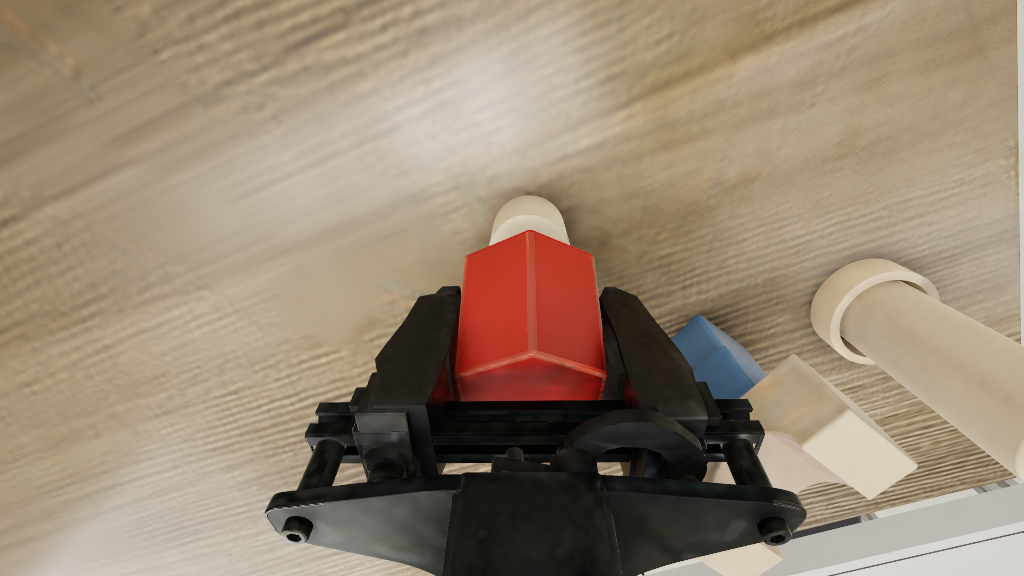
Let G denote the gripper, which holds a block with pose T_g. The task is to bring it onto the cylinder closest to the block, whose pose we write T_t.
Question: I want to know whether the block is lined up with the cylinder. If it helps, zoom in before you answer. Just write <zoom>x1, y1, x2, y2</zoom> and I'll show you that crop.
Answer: <zoom>320, 100, 650, 430</zoom>
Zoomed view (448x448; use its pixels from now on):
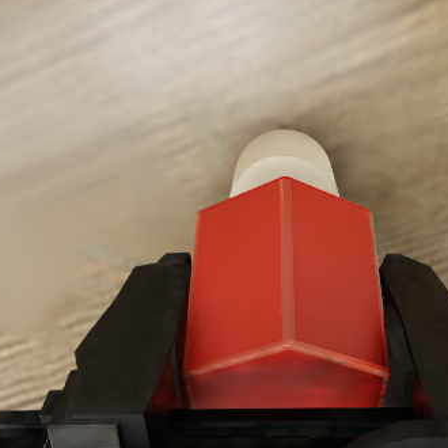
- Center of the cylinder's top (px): [284, 210]
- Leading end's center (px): [284, 239]
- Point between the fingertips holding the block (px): [284, 297]
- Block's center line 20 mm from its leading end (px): [285, 314]
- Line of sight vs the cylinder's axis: 19°
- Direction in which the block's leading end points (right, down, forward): [0.01, -0.80, 0.59]
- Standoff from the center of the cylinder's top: 16.6 mm
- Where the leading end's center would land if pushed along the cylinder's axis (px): [283, 215]

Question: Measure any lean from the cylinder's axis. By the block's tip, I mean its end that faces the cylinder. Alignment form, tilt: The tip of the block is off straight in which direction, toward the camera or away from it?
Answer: The tip is off straight by 31° toward the camera.

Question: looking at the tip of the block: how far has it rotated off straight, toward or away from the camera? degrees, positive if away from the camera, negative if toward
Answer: -31°

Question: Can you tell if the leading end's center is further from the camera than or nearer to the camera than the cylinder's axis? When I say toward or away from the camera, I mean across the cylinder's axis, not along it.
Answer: Further

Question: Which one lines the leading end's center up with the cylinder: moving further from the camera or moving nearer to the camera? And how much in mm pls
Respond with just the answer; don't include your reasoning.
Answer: Nearer, 1.5 mm
